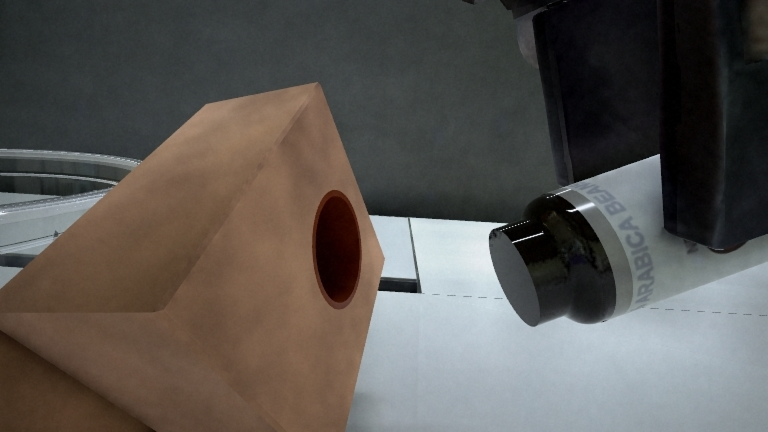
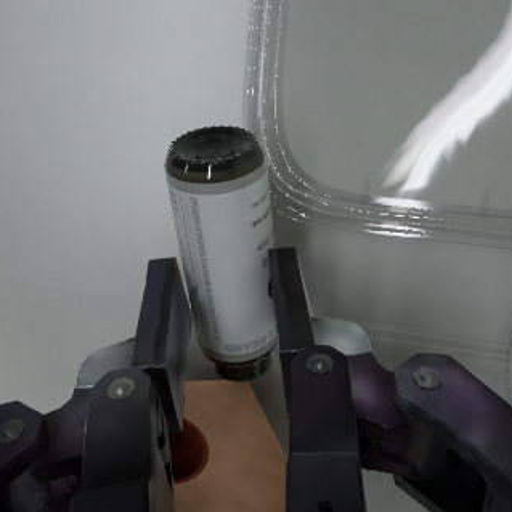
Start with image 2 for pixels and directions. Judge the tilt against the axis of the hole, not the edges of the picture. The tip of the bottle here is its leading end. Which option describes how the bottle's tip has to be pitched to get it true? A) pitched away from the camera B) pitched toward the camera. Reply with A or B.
B

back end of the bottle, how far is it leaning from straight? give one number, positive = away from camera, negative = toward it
-12°

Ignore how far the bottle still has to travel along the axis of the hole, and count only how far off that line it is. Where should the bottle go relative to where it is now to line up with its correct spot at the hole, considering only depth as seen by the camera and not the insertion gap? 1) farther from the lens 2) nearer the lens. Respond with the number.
2

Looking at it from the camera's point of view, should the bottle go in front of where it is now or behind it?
front

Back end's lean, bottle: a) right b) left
b

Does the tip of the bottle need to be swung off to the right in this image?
No.

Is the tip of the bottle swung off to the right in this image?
Yes.

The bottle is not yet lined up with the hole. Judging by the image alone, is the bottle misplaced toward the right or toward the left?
Toward the right

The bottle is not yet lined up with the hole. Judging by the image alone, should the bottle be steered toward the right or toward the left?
Toward the left

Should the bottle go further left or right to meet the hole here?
left
